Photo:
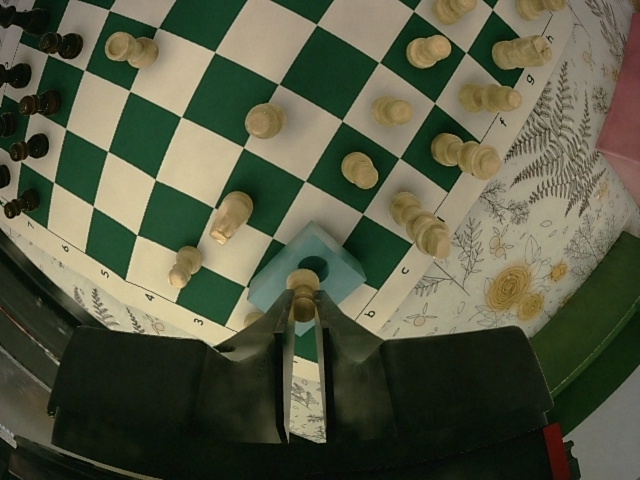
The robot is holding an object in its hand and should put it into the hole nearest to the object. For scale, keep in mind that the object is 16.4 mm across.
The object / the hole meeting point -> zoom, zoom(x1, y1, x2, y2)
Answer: zoom(240, 220, 340, 320)
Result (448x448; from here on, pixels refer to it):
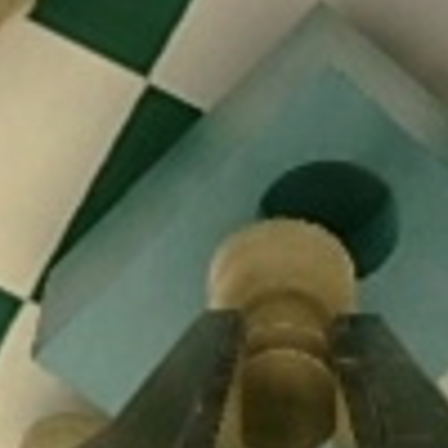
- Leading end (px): (281, 281)
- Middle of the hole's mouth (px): (327, 226)
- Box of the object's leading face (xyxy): [208, 217, 354, 341]
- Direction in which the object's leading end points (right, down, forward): [-0.06, -0.40, 0.92]
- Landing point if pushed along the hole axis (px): (280, 249)
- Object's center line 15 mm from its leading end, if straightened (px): (285, 357)

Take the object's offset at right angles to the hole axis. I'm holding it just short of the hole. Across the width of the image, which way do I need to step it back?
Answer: To the right.

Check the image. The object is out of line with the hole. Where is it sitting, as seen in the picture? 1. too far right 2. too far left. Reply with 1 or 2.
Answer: 2

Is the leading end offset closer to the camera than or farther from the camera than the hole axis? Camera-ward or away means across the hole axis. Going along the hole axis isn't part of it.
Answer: Farther
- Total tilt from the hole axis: 1°
